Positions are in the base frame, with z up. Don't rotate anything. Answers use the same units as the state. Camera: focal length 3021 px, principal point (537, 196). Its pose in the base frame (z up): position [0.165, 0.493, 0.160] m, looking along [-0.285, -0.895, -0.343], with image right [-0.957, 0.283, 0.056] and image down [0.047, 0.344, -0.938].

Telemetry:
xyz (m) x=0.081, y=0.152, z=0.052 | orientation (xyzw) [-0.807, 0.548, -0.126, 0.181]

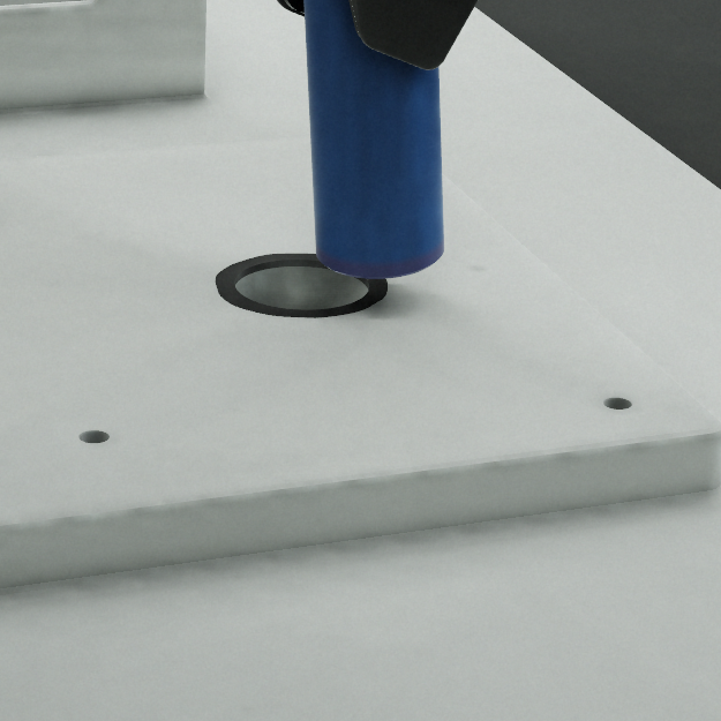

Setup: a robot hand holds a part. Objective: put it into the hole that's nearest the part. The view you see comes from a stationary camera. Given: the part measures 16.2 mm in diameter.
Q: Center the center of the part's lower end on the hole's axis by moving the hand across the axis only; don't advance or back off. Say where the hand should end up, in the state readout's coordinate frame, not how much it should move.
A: x=0.090, y=0.147, z=0.052
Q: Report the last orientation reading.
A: [-0.807, 0.548, -0.126, 0.181]
